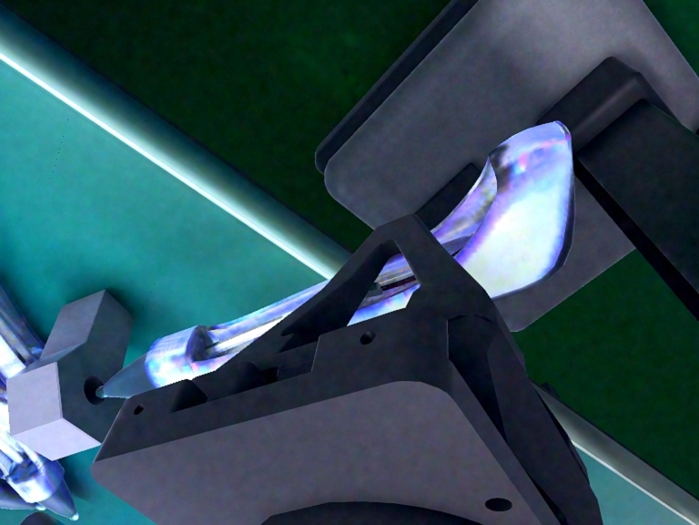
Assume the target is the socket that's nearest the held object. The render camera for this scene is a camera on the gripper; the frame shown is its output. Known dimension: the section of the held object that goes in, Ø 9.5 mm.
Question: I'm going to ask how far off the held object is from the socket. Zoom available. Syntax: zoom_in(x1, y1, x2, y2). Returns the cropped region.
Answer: zoom_in(40, 360, 160, 480)
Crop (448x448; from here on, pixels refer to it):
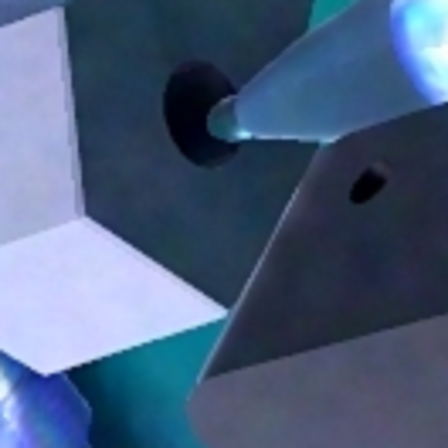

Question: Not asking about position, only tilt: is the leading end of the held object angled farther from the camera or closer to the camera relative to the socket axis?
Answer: Farther
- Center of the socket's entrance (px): [204, 113]
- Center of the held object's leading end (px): [217, 125]
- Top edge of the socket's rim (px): [187, 60]
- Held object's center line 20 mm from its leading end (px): [364, 67]
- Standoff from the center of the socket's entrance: 1.0 mm
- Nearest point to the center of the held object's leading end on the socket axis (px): [212, 111]
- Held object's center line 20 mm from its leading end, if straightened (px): [384, 67]
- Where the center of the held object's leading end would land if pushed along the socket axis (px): [209, 128]
